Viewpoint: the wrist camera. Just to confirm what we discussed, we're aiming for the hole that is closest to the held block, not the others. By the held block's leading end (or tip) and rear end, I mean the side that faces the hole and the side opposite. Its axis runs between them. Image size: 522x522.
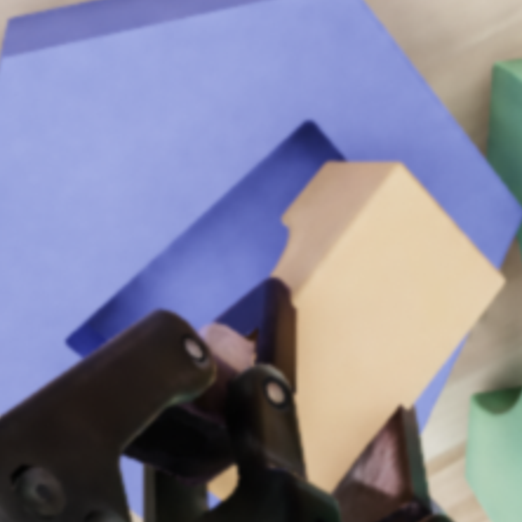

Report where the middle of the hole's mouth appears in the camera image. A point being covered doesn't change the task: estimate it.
(240, 287)
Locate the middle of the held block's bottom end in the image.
(282, 329)
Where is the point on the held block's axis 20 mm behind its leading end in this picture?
(315, 343)
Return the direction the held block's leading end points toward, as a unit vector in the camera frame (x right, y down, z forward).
[-0.40, -0.14, 0.91]
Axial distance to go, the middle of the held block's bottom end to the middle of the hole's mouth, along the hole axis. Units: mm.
14.5 mm
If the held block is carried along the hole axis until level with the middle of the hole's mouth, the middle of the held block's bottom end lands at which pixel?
(270, 302)
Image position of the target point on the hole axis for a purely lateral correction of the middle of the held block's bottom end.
(251, 313)
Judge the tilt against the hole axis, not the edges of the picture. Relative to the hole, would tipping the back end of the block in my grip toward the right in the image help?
No
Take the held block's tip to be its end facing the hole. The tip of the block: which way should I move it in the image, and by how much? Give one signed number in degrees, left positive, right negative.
-15.5°
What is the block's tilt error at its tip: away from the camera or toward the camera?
The tip is off by 13.7° away from the camera.
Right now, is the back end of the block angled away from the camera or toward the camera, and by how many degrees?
Toward the camera, 13.7 degrees
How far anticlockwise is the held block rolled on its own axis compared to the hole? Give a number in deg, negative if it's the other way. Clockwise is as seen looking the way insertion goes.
2.2
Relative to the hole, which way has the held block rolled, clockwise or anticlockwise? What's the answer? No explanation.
Anticlockwise
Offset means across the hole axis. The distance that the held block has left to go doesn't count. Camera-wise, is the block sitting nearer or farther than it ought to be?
farther
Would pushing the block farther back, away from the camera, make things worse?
Yes
